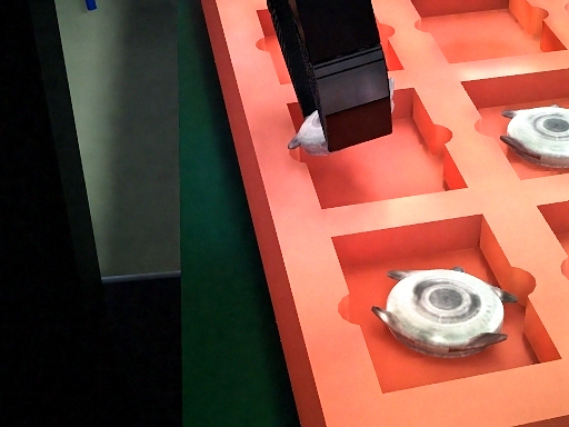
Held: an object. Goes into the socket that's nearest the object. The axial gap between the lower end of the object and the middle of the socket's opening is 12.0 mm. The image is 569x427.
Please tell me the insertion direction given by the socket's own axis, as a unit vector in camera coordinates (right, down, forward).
[0.03, 0.81, 0.58]
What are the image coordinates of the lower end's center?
[350, 129]
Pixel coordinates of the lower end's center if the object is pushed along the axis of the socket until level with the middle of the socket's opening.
[349, 153]
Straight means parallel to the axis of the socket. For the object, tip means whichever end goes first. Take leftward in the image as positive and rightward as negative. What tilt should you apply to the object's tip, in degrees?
27°
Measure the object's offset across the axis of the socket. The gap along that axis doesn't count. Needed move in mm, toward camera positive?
-8 mm
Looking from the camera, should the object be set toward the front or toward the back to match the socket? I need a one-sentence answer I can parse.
It should be set toward the back.
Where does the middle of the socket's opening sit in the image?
[371, 144]
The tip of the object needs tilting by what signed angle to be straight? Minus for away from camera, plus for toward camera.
-7°
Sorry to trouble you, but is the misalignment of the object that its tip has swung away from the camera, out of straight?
No
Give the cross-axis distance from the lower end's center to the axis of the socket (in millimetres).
12 mm
